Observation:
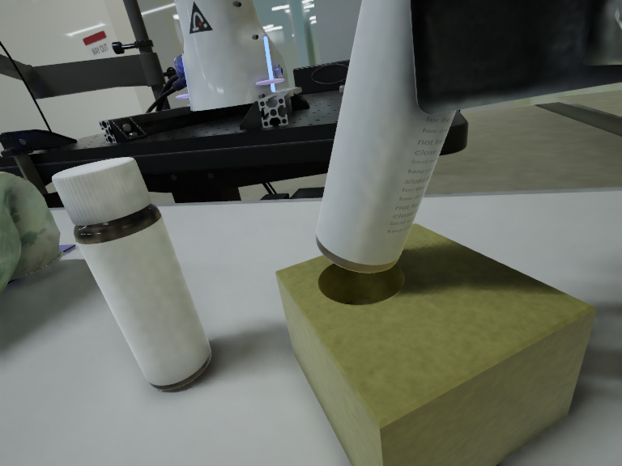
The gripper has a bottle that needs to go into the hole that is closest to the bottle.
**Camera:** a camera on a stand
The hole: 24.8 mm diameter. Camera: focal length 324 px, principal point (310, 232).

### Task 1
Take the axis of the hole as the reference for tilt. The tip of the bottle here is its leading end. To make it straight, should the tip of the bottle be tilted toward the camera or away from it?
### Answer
The tip should be tilted 6° toward the camera.
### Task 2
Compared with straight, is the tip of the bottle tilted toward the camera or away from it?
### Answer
The tip is tilted 6° away from the camera.
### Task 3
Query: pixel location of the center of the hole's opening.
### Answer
(360, 277)
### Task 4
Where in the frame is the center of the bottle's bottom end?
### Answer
(355, 248)
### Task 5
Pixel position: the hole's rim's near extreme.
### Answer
(363, 304)
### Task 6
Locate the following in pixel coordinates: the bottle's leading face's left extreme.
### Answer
(314, 241)
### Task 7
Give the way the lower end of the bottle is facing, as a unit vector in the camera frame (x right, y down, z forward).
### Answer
[-0.16, 0.83, 0.53]
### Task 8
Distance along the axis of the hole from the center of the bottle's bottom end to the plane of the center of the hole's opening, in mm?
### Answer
10 mm
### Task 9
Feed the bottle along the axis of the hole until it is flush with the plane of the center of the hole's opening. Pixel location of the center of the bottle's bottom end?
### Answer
(358, 277)
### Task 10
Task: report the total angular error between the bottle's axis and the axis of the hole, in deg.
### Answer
19 degrees
